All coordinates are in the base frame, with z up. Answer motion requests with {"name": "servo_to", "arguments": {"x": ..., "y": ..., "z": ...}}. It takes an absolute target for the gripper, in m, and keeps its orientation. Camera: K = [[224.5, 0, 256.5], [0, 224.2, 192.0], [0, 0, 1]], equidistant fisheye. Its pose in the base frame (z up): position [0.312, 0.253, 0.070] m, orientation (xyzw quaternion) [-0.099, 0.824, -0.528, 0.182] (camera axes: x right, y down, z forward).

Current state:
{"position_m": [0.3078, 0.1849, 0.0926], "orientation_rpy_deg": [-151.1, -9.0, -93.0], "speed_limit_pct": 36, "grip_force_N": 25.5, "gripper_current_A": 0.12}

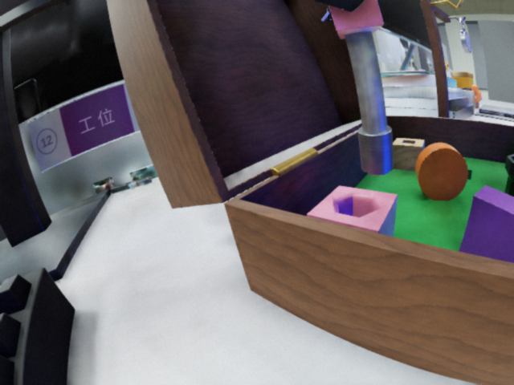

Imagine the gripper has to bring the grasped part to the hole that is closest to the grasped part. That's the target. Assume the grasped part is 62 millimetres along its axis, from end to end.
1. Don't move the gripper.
{"name": "servo_to", "arguments": {"x": 0.3078, "y": 0.1849, "z": 0.0926}}
